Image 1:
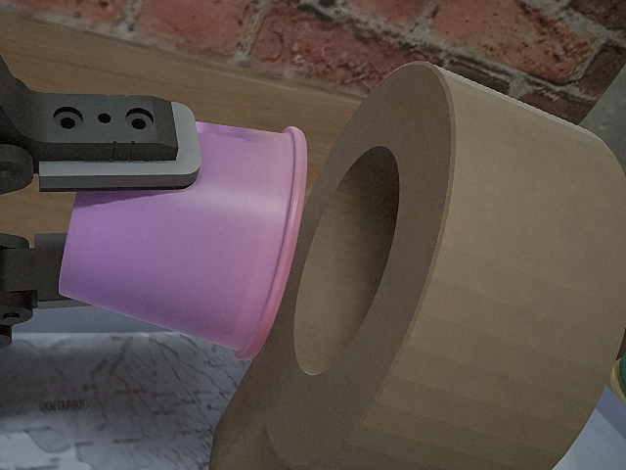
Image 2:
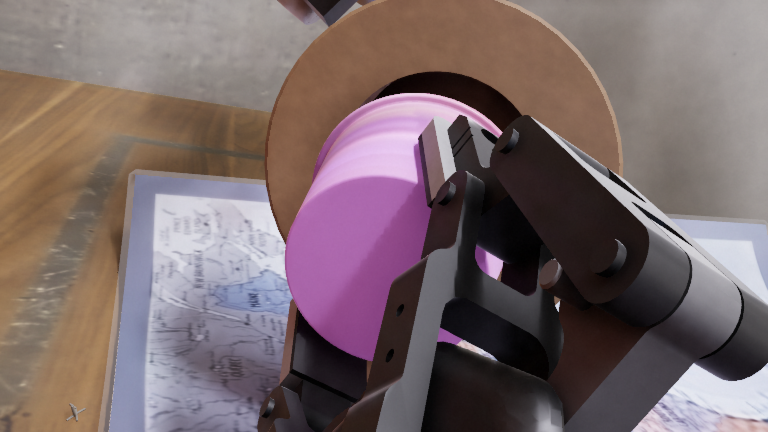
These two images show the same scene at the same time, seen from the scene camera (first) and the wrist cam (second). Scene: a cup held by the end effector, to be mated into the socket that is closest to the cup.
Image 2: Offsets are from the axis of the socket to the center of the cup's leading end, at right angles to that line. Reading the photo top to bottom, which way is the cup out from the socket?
Toward the bottom

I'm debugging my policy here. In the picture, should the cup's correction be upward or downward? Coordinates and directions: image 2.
Upward

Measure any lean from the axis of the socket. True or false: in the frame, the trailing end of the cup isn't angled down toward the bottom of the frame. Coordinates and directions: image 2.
False

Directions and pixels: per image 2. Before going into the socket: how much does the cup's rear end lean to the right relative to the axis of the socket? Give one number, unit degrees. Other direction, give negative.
-1

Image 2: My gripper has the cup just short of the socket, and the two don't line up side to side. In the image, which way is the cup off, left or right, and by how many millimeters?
Left, 3.0 mm
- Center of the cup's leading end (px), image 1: (271, 244)
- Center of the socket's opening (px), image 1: (341, 258)
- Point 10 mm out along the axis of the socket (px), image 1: (310, 248)
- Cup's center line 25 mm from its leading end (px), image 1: (186, 224)
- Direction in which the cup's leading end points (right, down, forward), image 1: [0.95, 0.22, 0.23]
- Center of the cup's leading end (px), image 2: (418, 199)
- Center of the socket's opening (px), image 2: (436, 175)
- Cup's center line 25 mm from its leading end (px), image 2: (404, 230)
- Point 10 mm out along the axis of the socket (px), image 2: (432, 182)
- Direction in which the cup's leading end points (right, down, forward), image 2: [0.20, -0.36, 0.91]
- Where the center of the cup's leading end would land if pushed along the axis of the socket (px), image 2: (426, 185)
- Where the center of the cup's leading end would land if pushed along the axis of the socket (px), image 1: (334, 264)

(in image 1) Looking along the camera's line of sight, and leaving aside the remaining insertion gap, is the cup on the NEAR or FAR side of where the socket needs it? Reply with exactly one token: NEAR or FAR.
FAR
